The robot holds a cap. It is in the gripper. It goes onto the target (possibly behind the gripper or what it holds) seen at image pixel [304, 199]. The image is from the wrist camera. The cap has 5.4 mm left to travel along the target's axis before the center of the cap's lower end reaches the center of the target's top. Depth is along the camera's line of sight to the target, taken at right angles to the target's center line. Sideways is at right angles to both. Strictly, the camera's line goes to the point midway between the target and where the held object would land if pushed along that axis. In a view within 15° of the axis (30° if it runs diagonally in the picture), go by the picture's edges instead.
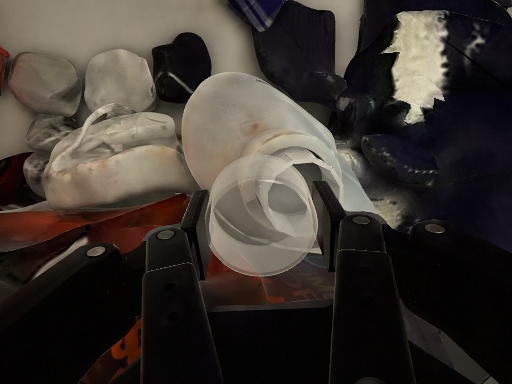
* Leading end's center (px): (259, 203)
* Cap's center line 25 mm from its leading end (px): (261, 229)
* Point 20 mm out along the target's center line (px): (316, 213)
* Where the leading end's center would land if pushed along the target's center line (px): (258, 199)

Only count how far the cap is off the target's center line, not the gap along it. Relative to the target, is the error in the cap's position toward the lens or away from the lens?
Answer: Toward the lens

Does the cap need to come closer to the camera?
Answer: No.

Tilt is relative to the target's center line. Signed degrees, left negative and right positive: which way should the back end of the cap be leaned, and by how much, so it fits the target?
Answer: +7°

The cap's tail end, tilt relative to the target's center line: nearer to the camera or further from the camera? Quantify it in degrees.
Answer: Further, 2 degrees

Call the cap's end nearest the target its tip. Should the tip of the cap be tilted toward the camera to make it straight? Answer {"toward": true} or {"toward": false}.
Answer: {"toward": false}

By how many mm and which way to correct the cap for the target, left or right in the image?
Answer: 19 mm right

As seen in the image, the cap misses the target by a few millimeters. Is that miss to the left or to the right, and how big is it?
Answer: To the left, 19 mm
